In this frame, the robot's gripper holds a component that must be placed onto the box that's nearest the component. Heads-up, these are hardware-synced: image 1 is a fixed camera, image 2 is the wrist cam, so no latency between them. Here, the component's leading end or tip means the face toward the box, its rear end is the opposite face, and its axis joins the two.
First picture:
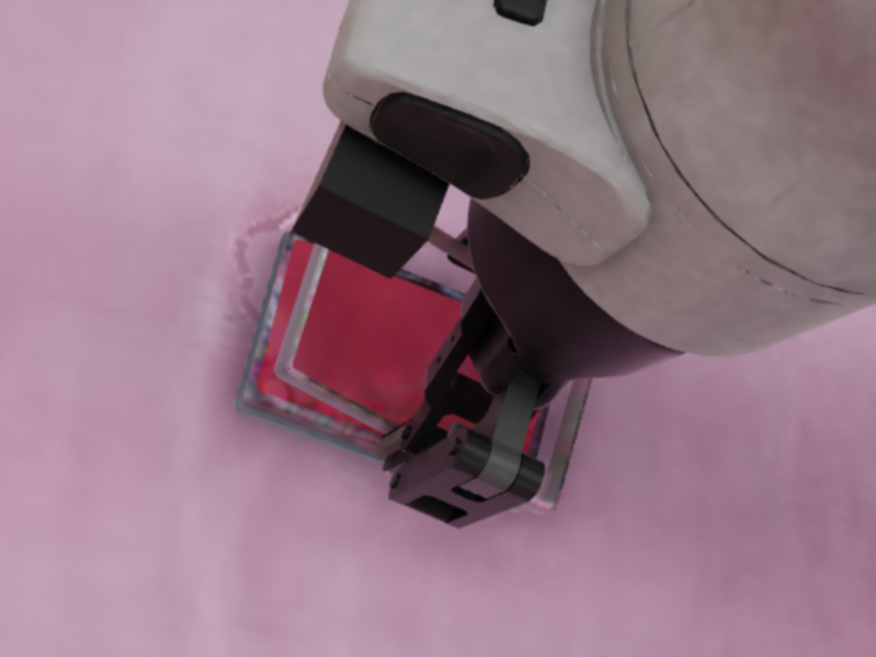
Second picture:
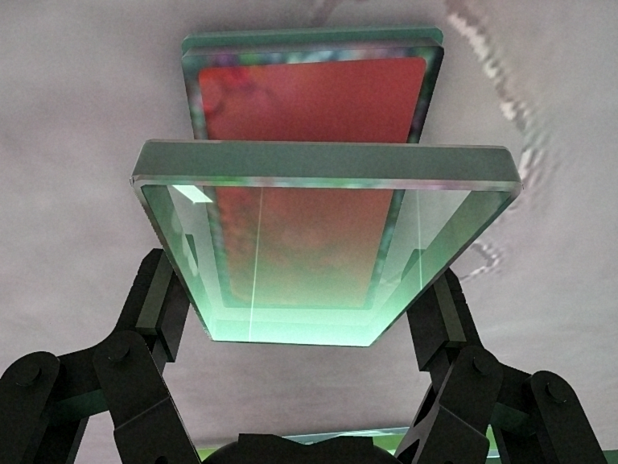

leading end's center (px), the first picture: [440, 351]
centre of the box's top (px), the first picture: [409, 362]
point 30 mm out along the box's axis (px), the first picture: [431, 339]
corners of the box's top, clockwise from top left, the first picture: [293, 224], [568, 332], [528, 502], [228, 396]
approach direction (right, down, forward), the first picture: [-0.30, 0.31, 0.90]
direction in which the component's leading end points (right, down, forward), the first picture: [-0.53, 0.19, 0.83]
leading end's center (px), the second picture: [302, 269]
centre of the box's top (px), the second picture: [302, 216]
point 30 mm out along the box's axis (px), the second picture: [303, 275]
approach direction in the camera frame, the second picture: [-0.02, -0.67, 0.74]
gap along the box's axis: 22 mm
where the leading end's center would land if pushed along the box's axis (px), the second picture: [302, 228]
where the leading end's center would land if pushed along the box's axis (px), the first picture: [424, 367]
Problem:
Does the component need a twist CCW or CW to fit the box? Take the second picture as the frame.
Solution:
It needs a 3° twist CCW.
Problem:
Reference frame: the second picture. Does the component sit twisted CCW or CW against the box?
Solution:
It sits twisted 3° CW.
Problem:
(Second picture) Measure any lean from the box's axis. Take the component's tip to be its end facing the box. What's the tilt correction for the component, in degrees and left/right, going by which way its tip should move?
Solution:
2° left
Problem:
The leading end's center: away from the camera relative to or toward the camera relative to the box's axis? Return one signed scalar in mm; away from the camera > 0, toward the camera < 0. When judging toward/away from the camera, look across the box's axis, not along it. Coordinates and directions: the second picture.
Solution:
6
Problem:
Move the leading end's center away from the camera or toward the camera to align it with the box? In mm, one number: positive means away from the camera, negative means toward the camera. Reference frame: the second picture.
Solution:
-6
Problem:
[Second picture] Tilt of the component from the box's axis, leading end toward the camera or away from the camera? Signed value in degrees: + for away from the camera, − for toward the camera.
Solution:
-16
